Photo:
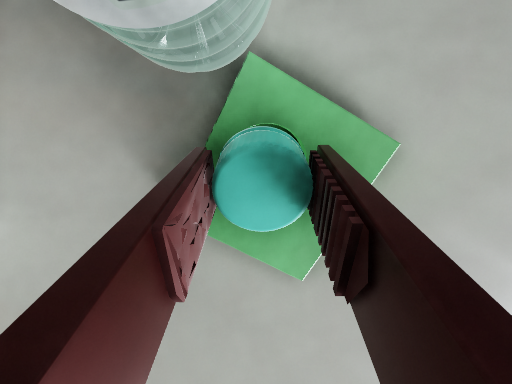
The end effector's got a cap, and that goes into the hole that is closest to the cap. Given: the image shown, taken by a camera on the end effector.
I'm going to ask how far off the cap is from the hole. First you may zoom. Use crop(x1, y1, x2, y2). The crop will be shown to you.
crop(200, 100, 350, 250)
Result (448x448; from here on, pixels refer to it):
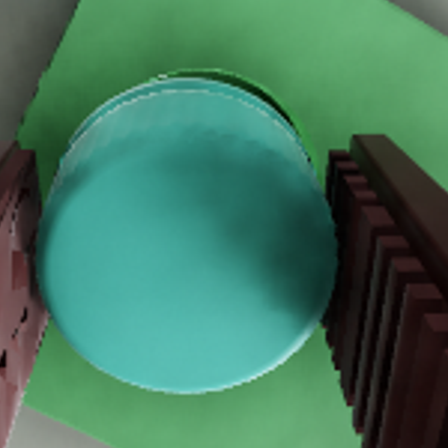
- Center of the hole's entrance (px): (199, 196)
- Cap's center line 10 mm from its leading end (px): (185, 247)
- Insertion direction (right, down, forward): [0.02, -0.28, 0.96]
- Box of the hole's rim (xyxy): [79, 69, 322, 310]
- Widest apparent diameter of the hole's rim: 244 px
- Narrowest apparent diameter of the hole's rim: 240 px
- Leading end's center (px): (184, 211)
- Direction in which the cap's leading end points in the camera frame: [0.01, -0.50, 0.87]
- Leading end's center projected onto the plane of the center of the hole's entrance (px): (183, 197)
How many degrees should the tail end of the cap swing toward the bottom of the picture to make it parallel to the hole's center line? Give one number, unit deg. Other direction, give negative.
-13.5
